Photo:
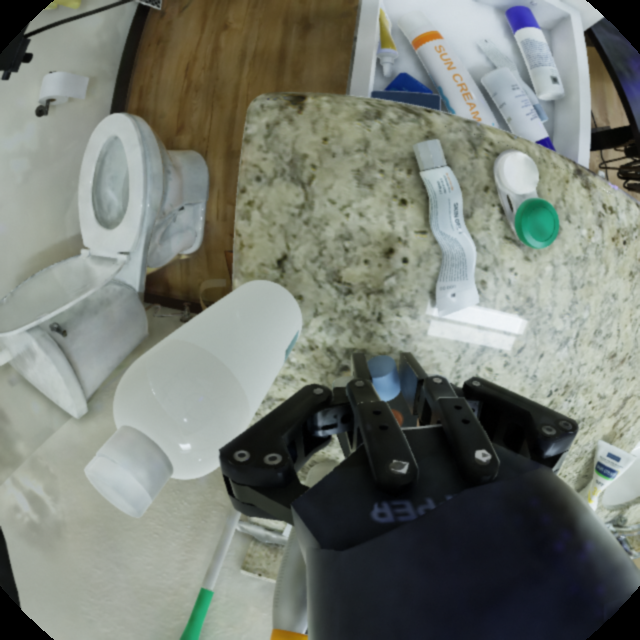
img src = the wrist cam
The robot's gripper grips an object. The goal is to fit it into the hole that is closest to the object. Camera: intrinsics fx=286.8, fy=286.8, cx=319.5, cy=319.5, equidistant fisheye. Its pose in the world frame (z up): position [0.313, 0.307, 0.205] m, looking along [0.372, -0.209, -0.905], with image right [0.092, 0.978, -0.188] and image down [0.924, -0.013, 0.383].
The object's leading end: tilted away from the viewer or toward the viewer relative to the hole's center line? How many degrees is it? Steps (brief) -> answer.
Leading end at (384, 389)
10 mm back along its center line: (381, 378)
If it were straight, that would be at (381, 376)
The difference has a component of 1.4 px toward the viewer
At about 0.9 px/mm, that's 1.4 / 0.9 = 1.6 mm
Its rear end leans asin(1.6 / 10) = 9° that way, so its leading end points away from the viewer
So: Away, 9°
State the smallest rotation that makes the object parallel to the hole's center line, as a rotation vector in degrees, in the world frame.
[2, -9, 0]
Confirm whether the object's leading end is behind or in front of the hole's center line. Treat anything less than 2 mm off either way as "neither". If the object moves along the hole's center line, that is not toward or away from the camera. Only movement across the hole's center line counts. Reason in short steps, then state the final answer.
Leading end at (384, 389), hole at (384, 421)
Gap along the axis ≈ 17.1 mm
Pushed straight in, it lands at (389, 409)
Its miss has a component of 10.4 px away from the viewer
Scale that way ≈ 1.01 px/mm
Offset = 10.4 / 1.01 = 10.3 mm
So: Behind
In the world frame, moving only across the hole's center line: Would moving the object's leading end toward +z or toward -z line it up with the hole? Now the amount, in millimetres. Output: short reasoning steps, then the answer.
Move to the right ≈ -4.5 mm, along [-0.20, 0.97, -0.14]
Move away from the viewer ≈ -10.3 mm, along [0.03, -0.14, -0.99]
z: -4.5 × -0.14 + -10.3 × -0.99 = 10.8 mm
So: +z, 10.8 mm
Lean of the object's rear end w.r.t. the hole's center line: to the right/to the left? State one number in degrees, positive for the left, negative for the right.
2
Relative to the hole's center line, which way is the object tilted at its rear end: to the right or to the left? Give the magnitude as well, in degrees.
Left, 2°
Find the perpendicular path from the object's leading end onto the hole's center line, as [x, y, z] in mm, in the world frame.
[0.6, -3.0, 10.8]
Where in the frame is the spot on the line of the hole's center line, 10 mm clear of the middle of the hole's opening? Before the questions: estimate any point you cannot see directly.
(381, 409)
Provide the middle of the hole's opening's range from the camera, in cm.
18.3 cm
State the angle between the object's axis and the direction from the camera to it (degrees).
45°
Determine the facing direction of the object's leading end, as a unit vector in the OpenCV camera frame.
[0.32, 0.83, 0.46]
